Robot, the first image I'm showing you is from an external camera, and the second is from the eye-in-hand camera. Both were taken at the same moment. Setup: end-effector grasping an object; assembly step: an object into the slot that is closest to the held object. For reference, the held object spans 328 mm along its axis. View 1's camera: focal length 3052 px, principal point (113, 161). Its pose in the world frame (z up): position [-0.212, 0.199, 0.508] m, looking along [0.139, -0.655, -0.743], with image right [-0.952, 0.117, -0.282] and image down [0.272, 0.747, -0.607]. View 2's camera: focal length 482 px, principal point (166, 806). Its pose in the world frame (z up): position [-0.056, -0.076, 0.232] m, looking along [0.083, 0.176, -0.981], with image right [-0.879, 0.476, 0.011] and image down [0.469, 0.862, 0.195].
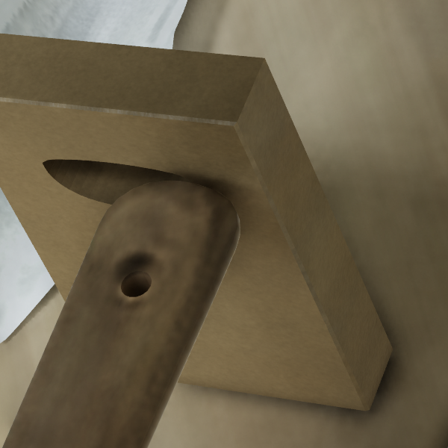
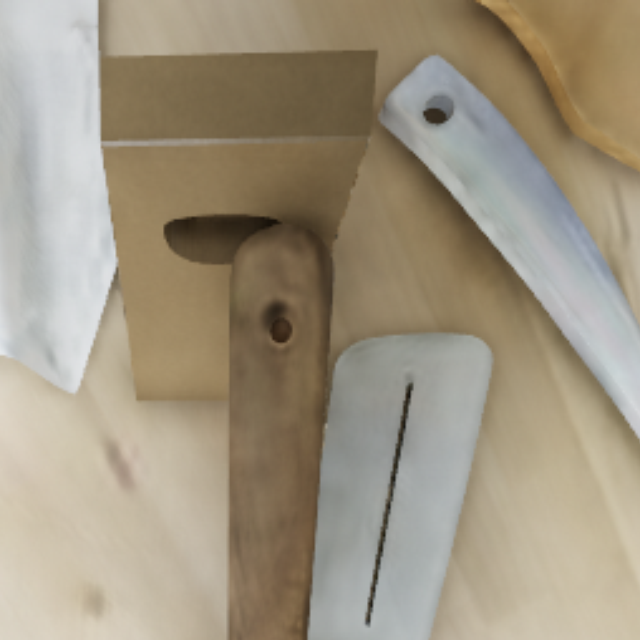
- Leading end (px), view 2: (281, 242)
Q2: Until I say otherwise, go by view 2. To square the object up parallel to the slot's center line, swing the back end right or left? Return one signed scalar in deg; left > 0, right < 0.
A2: 0
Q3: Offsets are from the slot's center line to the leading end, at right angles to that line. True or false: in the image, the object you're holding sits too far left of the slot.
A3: False
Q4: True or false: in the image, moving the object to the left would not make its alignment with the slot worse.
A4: True
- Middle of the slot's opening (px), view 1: (122, 185)
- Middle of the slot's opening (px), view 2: (221, 240)
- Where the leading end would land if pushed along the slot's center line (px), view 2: (282, 232)
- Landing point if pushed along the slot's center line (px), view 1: (194, 187)
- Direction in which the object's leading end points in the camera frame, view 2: [0.00, -0.98, -0.18]
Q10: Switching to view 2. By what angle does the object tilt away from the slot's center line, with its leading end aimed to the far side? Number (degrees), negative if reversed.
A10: +1
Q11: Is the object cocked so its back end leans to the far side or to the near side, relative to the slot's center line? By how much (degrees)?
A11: 1 deg to the near side
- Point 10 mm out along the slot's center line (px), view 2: (220, 283)
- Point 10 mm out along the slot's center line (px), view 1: (103, 227)
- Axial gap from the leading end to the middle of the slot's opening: 2.2 mm
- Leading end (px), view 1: (190, 196)
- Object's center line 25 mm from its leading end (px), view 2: (277, 348)
